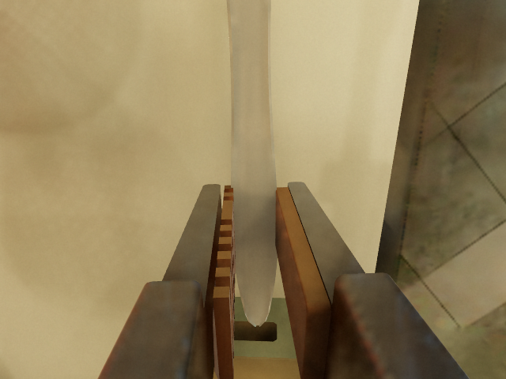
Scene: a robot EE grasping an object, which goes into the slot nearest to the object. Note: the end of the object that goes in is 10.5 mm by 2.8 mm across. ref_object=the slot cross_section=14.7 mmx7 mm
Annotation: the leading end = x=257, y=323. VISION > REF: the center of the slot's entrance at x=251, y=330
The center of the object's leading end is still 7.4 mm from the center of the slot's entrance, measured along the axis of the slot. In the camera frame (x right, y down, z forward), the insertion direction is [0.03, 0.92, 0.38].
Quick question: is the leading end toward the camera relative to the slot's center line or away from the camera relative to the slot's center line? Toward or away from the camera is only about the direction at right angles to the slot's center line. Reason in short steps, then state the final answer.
Leading end at x=257, y=323, slot at x=251, y=330
Gap along the axis ≈ 7.4 mm
Pushed straight in, it lands at x=257, y=343
Its miss has a component of 13.2 px toward the camera
Scale that way ≈ 2.9 px/mm
Offset = 13.2 / 2.9 = 4.6 mm
=> toward

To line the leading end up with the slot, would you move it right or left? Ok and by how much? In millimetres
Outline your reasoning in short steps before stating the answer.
Leading end at x=257, y=323, slot at x=251, y=330
Gap along the axis ≈ 7.4 mm
Pushed straight in, it lands at x=257, y=343
Its miss has a component of 6.0 px right
Scale that way ≈ 3.56 px/mm
Offset = 6.0 / 3.56 = 1.7 mm
=> left, 1.7 mm

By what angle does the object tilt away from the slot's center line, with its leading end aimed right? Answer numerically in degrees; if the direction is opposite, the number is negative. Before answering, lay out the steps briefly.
Leading end at x=257, y=323
50 mm back along its center line: x=251, y=134
If it were straight, that would be at x=252, y=137
The difference has a component of 0.2 px right
At about 4.74 px/mm, that's 0.2 / 4.74 = 0.0 mm
Its tail end leans asin(0.0 / 50) = 0° that way
=> 0

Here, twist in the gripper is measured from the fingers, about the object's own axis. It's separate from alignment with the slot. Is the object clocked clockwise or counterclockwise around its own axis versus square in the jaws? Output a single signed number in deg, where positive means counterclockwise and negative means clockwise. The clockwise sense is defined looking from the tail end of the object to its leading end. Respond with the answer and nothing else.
2

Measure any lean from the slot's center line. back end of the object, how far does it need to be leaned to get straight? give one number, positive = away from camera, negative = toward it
-5°

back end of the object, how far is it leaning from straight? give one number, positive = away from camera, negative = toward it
+5°

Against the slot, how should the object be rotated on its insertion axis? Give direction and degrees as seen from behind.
Clockwise 8°

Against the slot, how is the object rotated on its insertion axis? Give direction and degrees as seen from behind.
Anticlockwise 8°

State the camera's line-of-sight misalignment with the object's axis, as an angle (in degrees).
49°

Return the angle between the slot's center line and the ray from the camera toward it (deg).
43°

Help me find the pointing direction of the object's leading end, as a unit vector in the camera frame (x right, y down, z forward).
[0.03, 0.95, 0.30]
